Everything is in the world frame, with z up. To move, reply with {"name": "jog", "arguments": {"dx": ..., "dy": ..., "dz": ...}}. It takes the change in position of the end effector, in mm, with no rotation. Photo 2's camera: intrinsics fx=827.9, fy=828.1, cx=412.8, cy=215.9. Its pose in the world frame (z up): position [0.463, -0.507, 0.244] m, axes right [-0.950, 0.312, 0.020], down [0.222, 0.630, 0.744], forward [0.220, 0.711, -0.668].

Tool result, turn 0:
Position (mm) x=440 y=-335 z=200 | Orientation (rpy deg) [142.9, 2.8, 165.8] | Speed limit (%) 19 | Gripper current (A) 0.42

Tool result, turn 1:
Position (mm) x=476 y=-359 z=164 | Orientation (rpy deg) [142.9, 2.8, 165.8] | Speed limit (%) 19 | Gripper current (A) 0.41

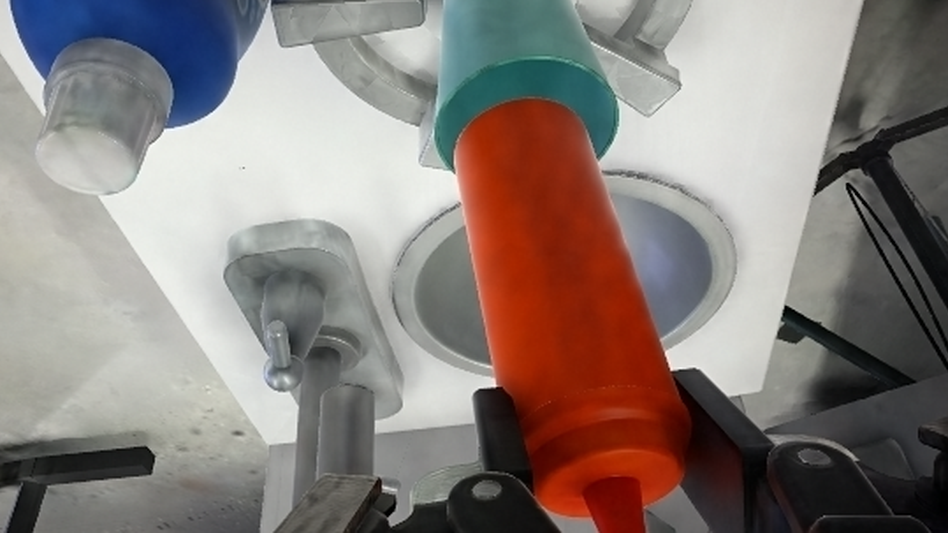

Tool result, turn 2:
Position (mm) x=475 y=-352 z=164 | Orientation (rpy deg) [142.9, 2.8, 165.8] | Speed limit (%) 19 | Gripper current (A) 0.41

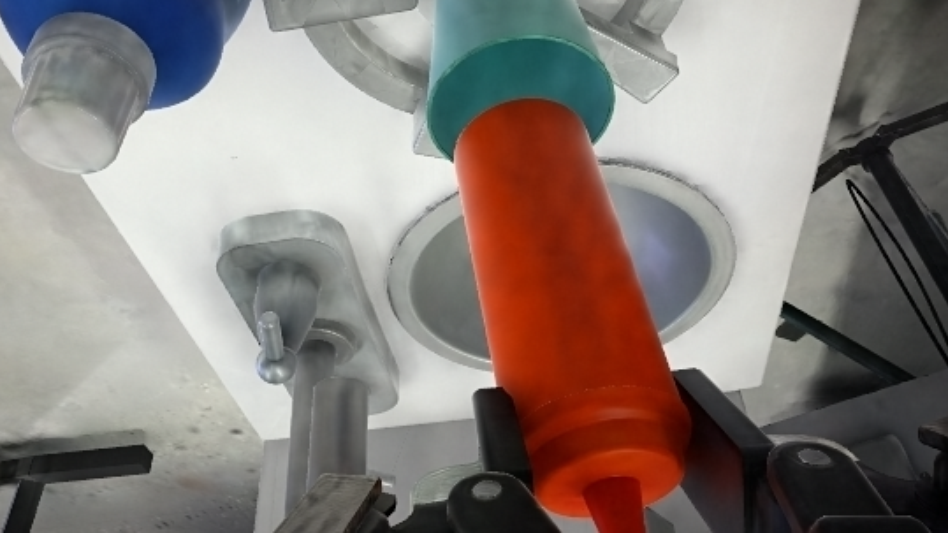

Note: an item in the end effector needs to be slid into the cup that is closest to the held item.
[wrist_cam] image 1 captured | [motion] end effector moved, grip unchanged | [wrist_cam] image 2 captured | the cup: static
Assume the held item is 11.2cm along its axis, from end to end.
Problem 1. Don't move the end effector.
{"name": "jog", "arguments": {"dx": 0, "dy": 0, "dz": 0}}
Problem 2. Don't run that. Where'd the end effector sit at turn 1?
x=476 y=-359 z=164
